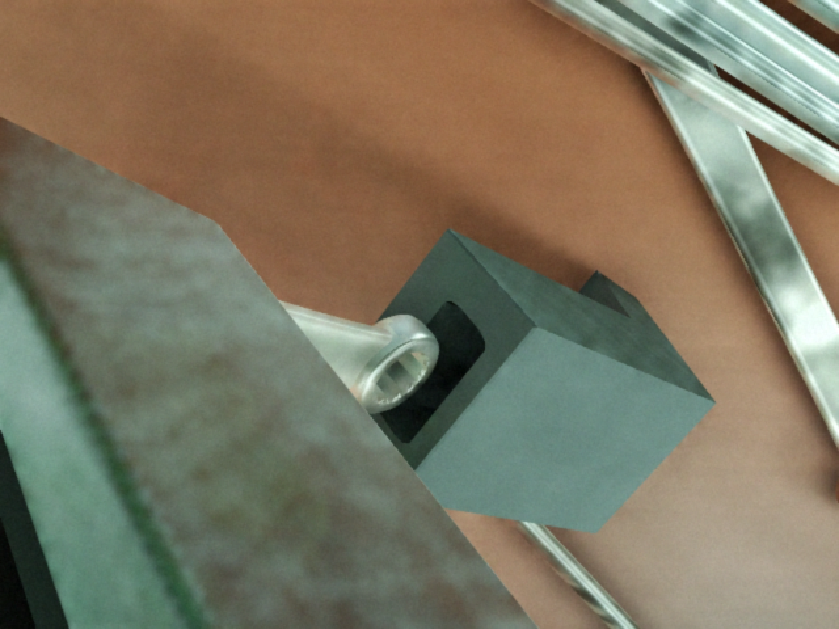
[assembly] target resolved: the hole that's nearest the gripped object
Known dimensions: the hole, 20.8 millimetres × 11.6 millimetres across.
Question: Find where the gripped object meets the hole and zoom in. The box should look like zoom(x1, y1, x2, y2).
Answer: zoom(260, 190, 580, 510)
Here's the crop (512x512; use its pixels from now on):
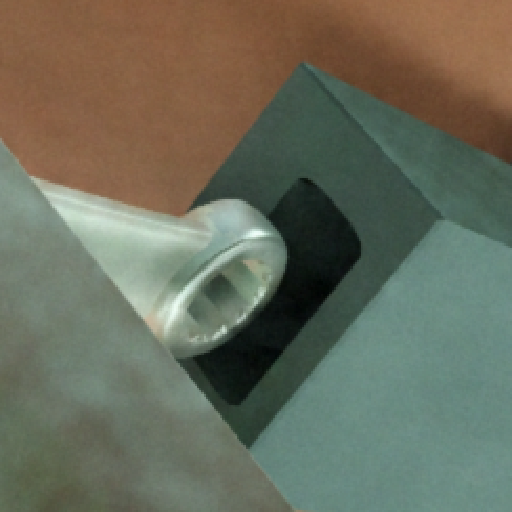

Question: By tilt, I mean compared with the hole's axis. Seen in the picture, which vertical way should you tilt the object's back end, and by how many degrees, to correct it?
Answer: Up, 2°

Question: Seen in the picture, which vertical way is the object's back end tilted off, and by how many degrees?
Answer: Down, 2°

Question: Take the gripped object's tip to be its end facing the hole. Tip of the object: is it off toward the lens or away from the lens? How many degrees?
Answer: Away from the lens, 13°

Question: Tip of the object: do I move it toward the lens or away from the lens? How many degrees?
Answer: Toward the lens, 13°

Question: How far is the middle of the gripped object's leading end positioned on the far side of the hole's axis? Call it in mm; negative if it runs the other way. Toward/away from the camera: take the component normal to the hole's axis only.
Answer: 1.0

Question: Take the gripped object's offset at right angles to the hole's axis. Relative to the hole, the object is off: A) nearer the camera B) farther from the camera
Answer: B

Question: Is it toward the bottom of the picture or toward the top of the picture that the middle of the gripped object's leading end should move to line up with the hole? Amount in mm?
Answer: 0.4 mm up

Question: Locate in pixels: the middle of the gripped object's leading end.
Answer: x=248, y=289

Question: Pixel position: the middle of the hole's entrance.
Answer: x=268, y=291

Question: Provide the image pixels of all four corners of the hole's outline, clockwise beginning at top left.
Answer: x=304, y=168, x=369, y=246, x=231, y=415, x=176, y=332

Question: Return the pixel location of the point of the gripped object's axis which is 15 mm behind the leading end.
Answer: x=161, y=267

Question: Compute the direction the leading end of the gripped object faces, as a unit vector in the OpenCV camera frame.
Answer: [0.49, 0.17, 0.86]

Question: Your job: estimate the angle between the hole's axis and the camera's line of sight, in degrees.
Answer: 43

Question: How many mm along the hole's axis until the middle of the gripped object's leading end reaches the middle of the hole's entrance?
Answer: 1.6 mm

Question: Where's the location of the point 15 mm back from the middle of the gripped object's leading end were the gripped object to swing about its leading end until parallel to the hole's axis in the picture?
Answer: x=132, y=253

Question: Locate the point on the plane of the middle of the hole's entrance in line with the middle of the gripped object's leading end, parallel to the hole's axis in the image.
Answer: x=259, y=293

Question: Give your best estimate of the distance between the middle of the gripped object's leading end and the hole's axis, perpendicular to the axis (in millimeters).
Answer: 1.0
